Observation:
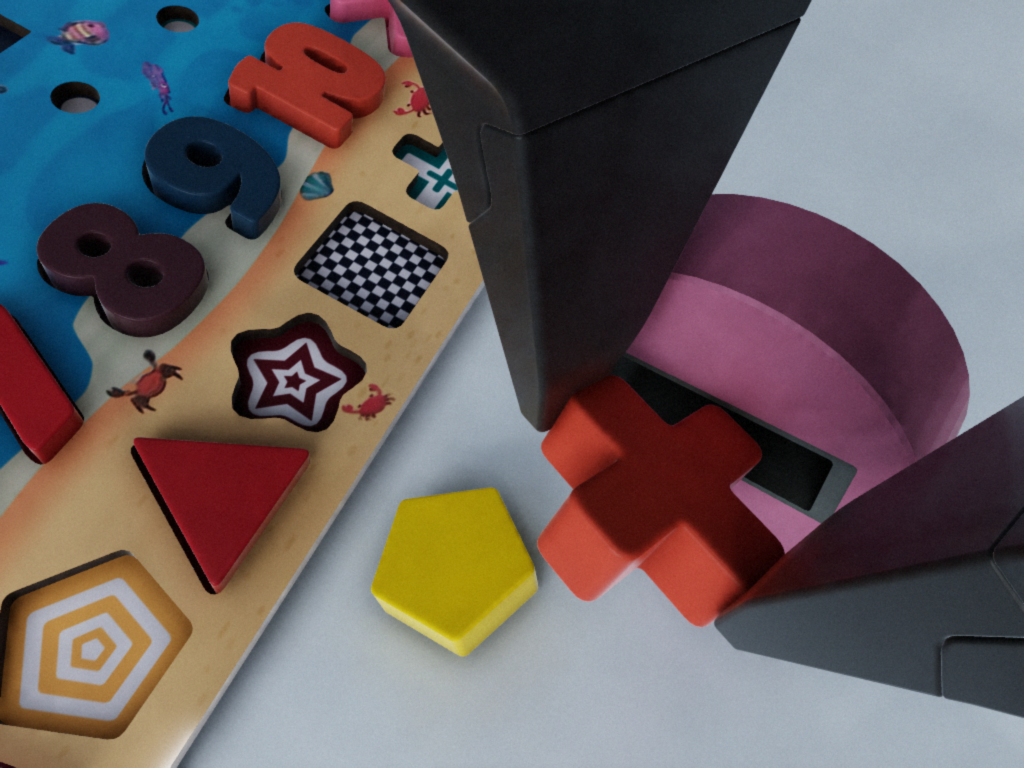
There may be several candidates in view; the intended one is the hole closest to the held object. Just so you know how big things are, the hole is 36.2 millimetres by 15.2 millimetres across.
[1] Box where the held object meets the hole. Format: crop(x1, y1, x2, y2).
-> crop(454, 110, 1024, 680)
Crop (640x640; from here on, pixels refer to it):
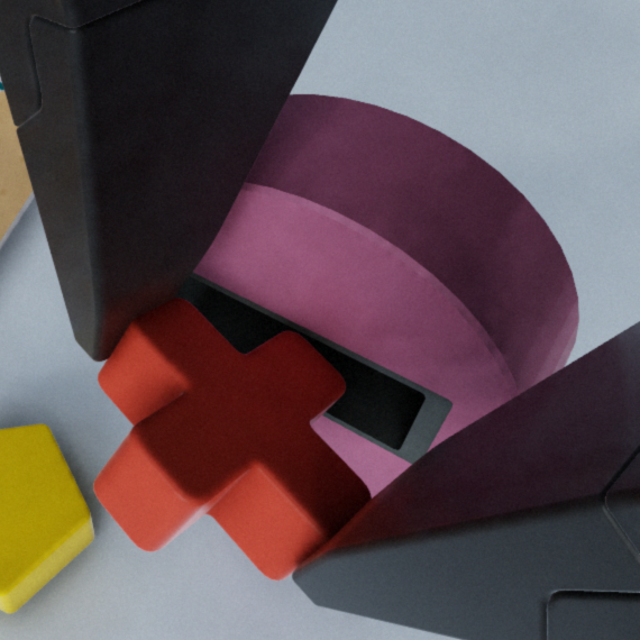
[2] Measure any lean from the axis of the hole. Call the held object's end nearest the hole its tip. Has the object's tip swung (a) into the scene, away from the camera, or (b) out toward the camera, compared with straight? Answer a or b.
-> a
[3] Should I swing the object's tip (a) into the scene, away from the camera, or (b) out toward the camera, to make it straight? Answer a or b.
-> b
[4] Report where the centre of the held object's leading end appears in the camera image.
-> [297, 380]
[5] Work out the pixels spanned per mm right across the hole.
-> 7.5
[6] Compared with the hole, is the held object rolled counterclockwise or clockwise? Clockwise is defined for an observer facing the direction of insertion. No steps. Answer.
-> Clockwise
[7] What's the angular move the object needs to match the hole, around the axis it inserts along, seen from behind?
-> 15 degrees counterclockwise
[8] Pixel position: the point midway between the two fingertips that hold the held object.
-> [226, 443]
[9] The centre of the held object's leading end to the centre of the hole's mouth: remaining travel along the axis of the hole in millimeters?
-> 3.8 mm
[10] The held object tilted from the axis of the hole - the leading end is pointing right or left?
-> Right
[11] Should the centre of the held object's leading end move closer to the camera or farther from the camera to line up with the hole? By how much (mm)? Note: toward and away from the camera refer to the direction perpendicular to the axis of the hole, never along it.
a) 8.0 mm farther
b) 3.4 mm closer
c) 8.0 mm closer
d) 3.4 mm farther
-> d
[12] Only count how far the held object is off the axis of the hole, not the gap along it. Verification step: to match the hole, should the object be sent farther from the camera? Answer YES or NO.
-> YES
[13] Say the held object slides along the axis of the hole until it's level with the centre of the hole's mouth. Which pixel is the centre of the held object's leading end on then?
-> [312, 360]
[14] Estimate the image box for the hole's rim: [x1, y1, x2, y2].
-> [175, 269, 426, 451]
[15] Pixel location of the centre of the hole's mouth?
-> [285, 359]
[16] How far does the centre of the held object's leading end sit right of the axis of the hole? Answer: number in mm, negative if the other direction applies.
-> +2.9
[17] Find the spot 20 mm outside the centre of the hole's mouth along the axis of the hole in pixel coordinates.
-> [208, 467]
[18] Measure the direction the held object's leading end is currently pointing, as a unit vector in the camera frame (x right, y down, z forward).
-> [0.71, -0.32, 0.63]
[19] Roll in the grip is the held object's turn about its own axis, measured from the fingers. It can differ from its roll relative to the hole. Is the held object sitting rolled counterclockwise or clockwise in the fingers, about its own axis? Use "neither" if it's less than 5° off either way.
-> neither
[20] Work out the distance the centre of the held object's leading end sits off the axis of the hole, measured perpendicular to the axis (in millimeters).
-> 4.5 mm
